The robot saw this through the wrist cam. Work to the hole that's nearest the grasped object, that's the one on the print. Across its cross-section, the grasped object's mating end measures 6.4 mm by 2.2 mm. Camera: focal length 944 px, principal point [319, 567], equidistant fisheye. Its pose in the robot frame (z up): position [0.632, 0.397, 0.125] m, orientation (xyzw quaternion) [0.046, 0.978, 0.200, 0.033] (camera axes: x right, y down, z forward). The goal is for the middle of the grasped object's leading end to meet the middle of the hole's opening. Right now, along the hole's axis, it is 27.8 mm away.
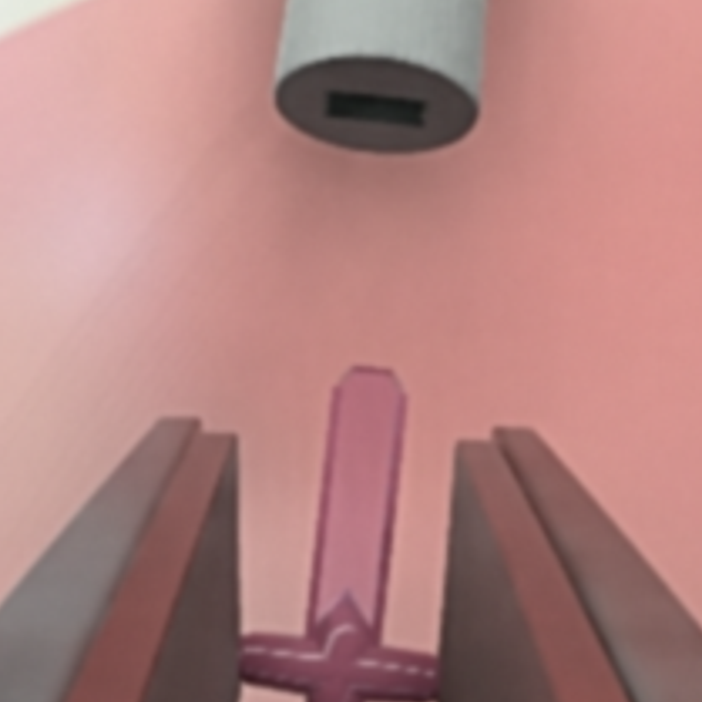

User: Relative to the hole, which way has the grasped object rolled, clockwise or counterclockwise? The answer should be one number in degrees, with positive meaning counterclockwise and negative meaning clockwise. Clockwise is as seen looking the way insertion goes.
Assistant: 0
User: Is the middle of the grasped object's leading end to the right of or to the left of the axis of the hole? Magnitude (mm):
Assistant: right, 2.2 mm
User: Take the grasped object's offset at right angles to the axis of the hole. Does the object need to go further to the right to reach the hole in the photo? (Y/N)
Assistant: N
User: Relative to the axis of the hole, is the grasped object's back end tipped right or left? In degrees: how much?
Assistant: 0°
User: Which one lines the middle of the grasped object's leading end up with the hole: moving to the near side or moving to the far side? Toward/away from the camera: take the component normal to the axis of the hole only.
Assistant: far side
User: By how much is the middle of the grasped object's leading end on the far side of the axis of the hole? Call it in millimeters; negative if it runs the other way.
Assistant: -4.4
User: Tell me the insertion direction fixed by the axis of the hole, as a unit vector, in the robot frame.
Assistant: [-0.18, -0.89, -0.42]
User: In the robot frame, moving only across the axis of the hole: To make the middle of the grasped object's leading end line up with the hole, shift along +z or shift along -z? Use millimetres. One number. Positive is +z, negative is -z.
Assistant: -4.0
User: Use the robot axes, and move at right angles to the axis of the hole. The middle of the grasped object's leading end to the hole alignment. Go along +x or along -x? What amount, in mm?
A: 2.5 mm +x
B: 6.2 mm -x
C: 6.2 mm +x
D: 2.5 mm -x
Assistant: A
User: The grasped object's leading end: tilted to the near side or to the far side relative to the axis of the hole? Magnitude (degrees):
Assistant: near side, 1°
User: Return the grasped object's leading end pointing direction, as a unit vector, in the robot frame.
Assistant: [-0.19, -0.89, -0.41]
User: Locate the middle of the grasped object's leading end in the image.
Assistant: [372, 370]
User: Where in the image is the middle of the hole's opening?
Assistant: [375, 108]
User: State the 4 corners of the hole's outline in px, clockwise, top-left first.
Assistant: [326, 90], [426, 101], [421, 126], [326, 116]
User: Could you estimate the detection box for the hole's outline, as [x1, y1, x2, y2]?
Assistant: [326, 90, 426, 126]
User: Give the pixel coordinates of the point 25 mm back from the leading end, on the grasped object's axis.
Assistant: [339, 663]
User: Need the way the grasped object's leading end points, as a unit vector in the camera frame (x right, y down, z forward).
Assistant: [0.11, -0.99, 0.01]
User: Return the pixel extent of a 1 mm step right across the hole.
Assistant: 10.3
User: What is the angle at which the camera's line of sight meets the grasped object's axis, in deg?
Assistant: 77°
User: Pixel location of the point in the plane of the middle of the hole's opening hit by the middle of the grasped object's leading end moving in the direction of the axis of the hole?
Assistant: [400, 89]
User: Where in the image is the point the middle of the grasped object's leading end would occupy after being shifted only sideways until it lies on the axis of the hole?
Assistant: [346, 378]
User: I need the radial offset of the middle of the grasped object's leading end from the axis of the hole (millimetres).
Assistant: 4.9 mm
